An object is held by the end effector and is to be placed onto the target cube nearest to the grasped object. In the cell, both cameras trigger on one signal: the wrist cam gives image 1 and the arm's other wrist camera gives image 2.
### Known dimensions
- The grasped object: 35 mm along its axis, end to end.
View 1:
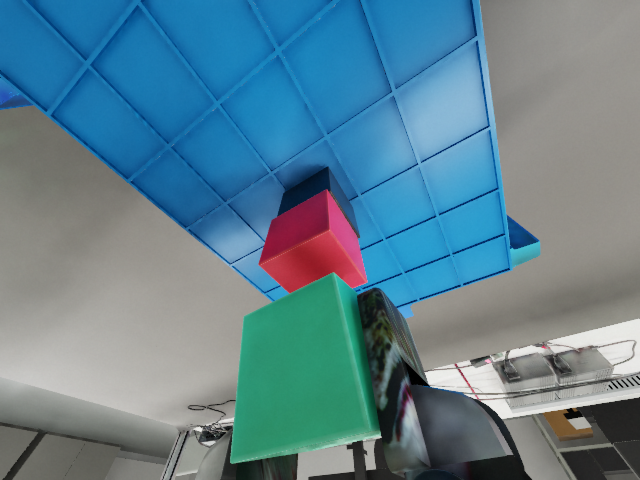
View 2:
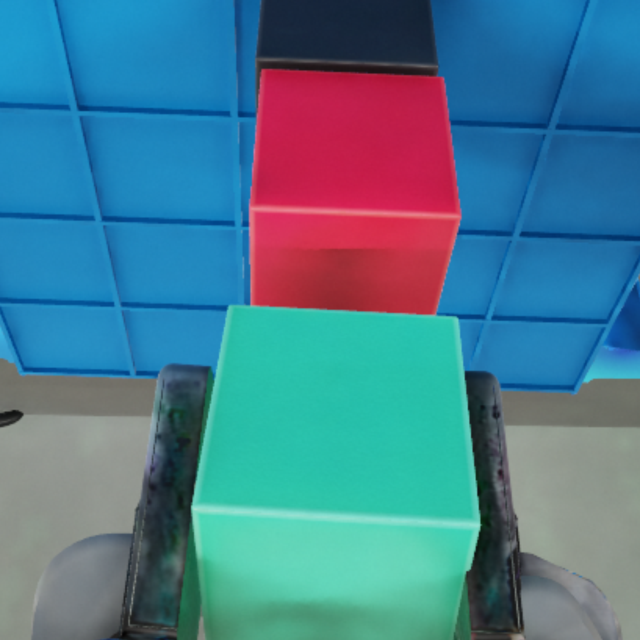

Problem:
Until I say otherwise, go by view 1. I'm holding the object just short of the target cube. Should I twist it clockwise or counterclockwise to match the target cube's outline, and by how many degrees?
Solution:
Clockwise, 2 degrees.
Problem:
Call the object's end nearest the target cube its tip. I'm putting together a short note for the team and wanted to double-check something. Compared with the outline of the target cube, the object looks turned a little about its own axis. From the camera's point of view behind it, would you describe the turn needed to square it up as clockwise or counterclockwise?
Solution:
Clockwise
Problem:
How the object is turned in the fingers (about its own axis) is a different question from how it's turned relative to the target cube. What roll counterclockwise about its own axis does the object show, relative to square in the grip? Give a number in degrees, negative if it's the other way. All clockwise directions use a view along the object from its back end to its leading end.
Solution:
-1
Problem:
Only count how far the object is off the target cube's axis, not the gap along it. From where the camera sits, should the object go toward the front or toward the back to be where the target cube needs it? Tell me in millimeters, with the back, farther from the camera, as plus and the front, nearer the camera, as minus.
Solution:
+2.2 mm
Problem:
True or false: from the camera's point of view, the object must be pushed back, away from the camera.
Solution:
True
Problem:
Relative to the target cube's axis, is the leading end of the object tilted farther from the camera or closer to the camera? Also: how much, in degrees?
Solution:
8 deg closer
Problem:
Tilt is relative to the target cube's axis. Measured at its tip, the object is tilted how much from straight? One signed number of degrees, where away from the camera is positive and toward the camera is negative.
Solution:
-8°
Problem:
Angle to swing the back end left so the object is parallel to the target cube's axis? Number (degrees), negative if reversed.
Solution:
8
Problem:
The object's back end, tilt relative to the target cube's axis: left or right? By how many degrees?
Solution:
8 deg right
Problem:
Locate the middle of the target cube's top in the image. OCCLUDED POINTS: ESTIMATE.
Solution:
(314, 274)
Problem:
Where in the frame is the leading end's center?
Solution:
(315, 313)
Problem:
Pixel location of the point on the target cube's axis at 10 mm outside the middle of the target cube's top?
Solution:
(314, 292)
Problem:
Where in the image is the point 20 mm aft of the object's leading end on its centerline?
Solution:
(324, 376)
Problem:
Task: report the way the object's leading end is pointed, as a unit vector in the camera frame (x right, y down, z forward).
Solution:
[-0.15, -0.71, 0.69]
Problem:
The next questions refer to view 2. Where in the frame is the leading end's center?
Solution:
(338, 385)
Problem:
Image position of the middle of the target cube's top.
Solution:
(348, 275)
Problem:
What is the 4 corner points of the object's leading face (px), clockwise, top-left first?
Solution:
(228, 302), (458, 314), (435, 457), (235, 445)
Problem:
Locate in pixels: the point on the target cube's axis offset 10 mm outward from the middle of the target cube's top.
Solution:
(348, 323)
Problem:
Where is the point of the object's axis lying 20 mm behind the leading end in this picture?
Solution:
(334, 493)
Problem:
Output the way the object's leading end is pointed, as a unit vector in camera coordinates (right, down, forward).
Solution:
[0.05, -0.59, 0.81]
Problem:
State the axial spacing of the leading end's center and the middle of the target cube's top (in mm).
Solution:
20.9
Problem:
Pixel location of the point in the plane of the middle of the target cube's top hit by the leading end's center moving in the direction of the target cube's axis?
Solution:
(338, 280)
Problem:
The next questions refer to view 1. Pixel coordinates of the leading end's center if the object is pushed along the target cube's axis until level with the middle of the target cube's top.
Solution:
(316, 270)
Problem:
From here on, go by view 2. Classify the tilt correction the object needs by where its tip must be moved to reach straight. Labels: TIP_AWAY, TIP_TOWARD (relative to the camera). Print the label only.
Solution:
TIP_TOWARD
